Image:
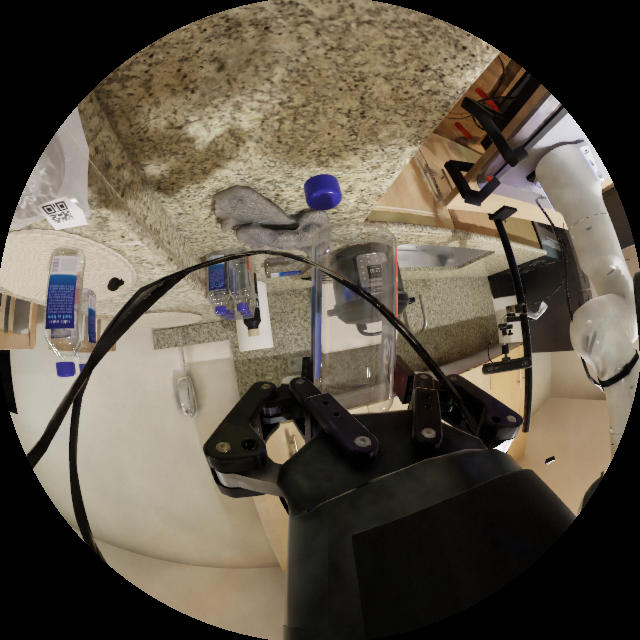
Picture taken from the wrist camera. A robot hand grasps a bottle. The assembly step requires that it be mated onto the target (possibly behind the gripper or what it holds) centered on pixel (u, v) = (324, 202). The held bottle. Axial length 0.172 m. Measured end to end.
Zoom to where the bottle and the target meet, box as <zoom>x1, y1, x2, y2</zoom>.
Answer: <zoom>220, 130, 450, 360</zoom>
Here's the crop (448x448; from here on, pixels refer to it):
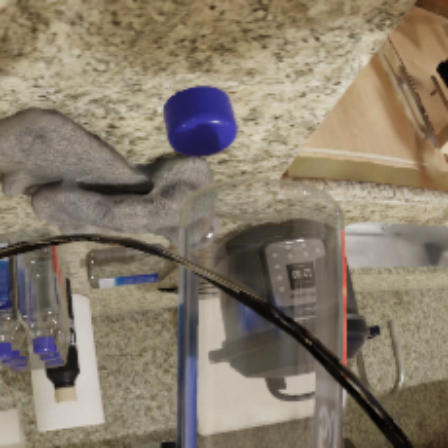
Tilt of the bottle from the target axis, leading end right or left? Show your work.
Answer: Leading end at [259, 201]
50 mm back along its center line: [260, 324]
If it were straight, that would be at [284, 321]
The difference has a component of 24.3 px left
At about 2.64 px/mm, that's 24.3 / 2.64 = 9.2 mm
Its back end leans asin(9.2 / 50) = 11° that way, so its leading end points right
Final answer: Right
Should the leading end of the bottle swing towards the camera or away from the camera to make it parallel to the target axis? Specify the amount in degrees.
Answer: 5° away
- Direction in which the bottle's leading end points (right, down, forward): [0.01, -1.00, -0.02]
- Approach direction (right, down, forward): [-0.15, -0.98, 0.10]
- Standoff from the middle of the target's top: 34.0 mm
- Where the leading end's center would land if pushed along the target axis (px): [242, 134]
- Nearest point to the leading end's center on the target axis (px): [217, 209]
